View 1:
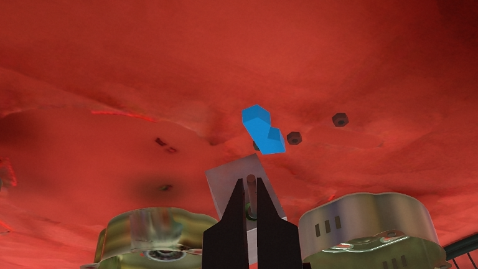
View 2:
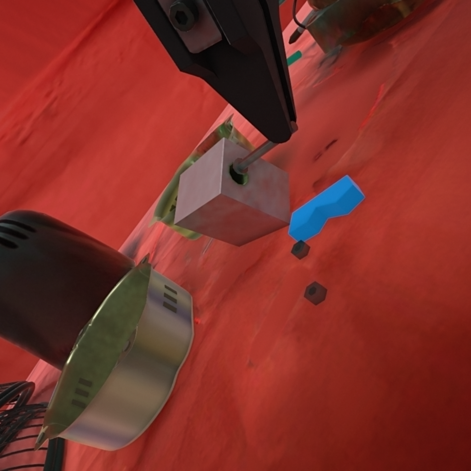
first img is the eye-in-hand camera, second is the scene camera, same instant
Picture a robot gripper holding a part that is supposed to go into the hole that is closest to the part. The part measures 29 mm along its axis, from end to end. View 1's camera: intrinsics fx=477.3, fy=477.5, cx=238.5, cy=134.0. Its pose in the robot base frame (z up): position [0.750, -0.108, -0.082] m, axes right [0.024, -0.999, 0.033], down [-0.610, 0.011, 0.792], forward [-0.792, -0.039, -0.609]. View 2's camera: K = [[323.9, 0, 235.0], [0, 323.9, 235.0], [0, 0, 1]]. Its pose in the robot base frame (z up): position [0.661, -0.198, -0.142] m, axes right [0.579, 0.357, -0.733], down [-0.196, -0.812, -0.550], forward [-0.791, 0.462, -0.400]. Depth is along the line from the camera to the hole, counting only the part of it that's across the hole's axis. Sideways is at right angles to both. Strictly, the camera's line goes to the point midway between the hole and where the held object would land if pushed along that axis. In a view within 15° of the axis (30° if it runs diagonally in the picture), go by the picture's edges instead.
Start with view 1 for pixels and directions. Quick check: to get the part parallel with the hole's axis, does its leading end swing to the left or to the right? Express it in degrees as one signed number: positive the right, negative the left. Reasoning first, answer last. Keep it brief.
Leading end at [255, 213]
20 mm back along its center line: [252, 189]
If it were straight, that would be at [251, 188]
The difference has a component of 0.8 px to the right
At about 2.6 px/mm, that's 0.8 / 2.6 = 0.3 mm
Its tail end leans asin(0.3 / 20) = 1° that way, so its leading end points to the left
=> 1
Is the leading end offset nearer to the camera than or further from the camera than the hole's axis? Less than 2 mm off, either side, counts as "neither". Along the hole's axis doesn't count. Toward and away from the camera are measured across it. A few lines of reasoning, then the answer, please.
View 1: leading end at [255, 213], hole at [253, 211]
View 2: leading end at [237, 168], hole at [238, 173]
Let g be the gap along the axis, d the offset away from view 1's camera, and s the offset to the right in view 1
s ≈ 0.5 mm
In view 1 it looks -1.0 mm out along the axis: 0.48 g + 0.88 d = -1.0
In view 2 it looks 0.8 mm out along the axis: 0.76 g + 0.31 d - 0.57 s = 0.8
Solving: g = 2.4 mm, d = -2.5 mm
=> nearer
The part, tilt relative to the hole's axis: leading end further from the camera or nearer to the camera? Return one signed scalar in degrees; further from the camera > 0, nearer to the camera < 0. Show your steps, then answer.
If it were straight, the part would be seen about 28° from end-on
It's seen about 27° from end-on
Its tail end leans 28 - 27 = 1° nearer to the camera, so its leading end points further from the camera
=> 1
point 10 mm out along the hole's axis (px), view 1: [251, 199]
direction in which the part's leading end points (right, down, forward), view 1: [0.08, 0.59, 0.81]
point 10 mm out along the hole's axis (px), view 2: [256, 161]
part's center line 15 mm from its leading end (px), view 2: [264, 148]
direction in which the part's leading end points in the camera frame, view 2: [-0.60, 0.30, 0.75]
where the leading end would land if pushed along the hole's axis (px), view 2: [233, 171]
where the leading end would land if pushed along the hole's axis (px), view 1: [255, 215]
